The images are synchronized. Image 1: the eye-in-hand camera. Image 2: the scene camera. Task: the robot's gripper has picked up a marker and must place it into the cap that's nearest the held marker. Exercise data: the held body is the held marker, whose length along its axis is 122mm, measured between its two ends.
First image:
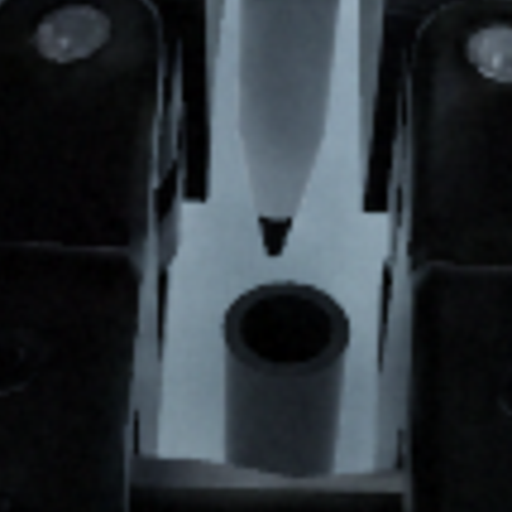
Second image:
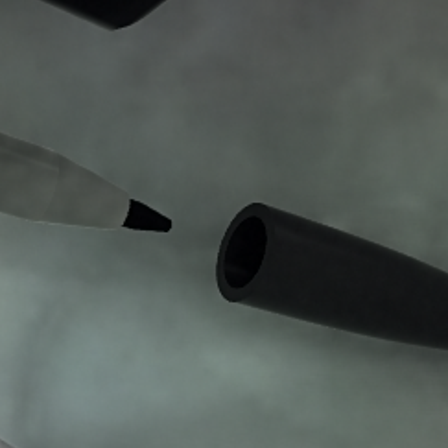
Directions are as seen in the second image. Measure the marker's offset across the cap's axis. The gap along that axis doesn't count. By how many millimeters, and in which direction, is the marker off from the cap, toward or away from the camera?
2 mm toward the camera

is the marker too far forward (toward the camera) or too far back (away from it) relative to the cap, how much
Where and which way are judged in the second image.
too far forward, 2 mm
